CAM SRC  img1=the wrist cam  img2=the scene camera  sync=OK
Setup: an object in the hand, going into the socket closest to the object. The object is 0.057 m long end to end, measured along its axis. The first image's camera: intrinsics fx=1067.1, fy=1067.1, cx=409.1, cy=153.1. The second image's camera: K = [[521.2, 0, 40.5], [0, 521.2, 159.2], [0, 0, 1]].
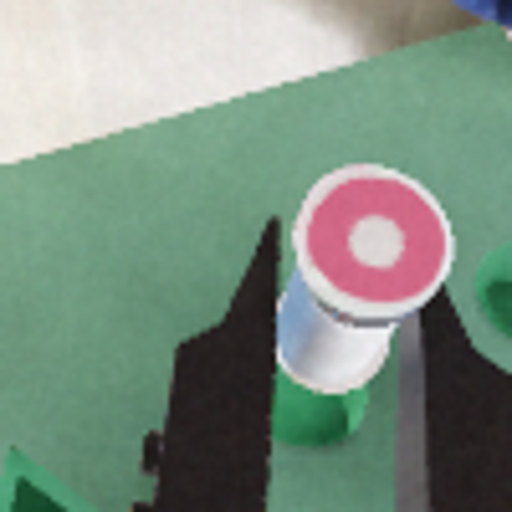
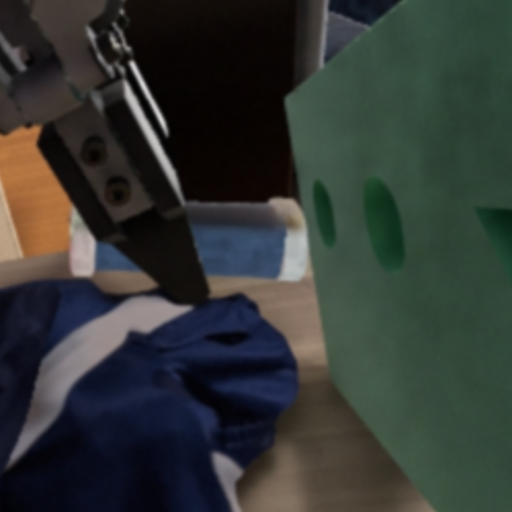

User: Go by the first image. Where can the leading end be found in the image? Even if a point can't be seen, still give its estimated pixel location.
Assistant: (327, 336)
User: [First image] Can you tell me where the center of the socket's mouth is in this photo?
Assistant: (306, 386)
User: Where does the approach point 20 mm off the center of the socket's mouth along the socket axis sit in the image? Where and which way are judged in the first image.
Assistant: (323, 347)
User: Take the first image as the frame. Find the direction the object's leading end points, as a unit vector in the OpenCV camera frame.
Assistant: [-0.21, 0.40, 0.89]
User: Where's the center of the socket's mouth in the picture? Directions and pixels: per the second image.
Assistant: (382, 224)
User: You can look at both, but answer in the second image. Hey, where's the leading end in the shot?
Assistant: (296, 239)
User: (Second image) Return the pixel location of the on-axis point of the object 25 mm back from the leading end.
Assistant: (194, 238)
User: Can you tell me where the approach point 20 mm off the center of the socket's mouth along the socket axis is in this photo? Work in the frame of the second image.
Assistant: (293, 233)
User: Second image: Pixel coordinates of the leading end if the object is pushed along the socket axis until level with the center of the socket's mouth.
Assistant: (380, 231)
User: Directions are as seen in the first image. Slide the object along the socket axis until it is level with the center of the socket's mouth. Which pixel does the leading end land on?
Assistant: (311, 375)
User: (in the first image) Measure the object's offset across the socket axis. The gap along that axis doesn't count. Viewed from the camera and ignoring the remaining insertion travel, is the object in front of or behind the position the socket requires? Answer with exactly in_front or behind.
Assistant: behind
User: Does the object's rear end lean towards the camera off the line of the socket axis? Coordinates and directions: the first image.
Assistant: Yes
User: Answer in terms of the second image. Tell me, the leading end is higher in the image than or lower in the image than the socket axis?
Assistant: Lower
